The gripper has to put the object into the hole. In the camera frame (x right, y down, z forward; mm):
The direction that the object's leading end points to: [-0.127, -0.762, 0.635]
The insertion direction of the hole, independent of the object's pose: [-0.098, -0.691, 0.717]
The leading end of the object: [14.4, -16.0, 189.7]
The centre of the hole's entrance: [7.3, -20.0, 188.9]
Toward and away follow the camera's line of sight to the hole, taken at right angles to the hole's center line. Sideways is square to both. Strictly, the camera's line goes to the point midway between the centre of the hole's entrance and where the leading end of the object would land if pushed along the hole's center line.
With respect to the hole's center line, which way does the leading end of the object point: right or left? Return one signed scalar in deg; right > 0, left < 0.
-0.3
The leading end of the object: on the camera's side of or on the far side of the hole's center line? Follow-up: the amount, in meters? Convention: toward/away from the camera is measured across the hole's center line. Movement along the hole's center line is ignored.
0.005 m to the far side
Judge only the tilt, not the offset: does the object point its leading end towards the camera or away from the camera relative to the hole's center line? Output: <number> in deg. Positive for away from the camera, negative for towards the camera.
-6.4
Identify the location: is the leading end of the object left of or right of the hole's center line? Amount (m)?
0.006 m right
